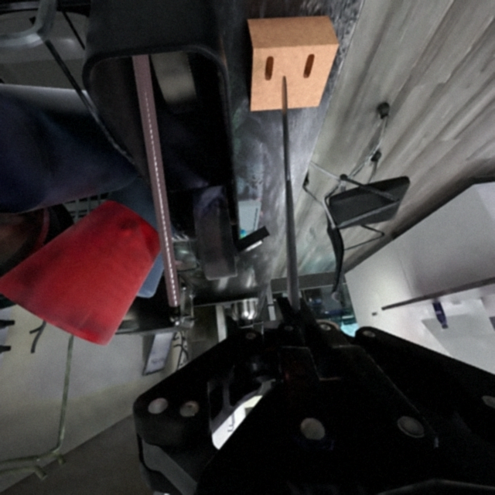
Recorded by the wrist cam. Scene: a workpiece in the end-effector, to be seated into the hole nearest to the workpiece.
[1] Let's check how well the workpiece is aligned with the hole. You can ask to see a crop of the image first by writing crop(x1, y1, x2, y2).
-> crop(210, 0, 380, 170)
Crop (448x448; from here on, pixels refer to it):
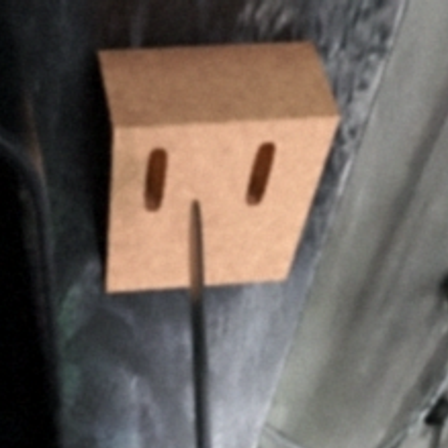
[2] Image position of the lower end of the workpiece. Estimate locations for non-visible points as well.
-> [193, 208]
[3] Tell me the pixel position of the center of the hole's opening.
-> [155, 181]
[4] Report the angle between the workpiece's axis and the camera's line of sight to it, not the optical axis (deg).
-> 38°
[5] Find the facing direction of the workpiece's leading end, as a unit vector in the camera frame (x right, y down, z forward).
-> [0.01, -0.94, 0.34]
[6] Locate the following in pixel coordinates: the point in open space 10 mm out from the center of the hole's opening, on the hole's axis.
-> [159, 202]
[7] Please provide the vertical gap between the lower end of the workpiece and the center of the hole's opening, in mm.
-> 25.3 mm
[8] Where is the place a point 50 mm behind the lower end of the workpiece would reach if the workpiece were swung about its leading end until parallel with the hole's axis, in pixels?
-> [222, 329]
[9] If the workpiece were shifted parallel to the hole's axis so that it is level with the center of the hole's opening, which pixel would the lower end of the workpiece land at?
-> [180, 153]
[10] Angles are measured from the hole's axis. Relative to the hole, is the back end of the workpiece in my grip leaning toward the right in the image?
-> No
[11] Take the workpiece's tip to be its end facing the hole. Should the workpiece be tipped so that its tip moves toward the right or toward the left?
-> Its tip should move toward the left.
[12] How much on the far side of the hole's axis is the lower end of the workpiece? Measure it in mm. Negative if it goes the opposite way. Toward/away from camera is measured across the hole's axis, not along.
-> -5.9
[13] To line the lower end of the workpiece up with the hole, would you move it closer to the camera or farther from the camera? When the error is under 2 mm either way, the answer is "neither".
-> Farther
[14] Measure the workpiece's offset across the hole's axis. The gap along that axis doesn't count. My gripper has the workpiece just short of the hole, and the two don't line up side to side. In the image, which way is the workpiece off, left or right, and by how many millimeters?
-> Right, 10.0 mm
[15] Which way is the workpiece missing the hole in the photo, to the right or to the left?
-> It's missing it to the right.
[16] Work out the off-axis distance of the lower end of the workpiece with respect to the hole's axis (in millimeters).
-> 11.6 mm
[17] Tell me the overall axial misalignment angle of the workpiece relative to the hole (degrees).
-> 8°
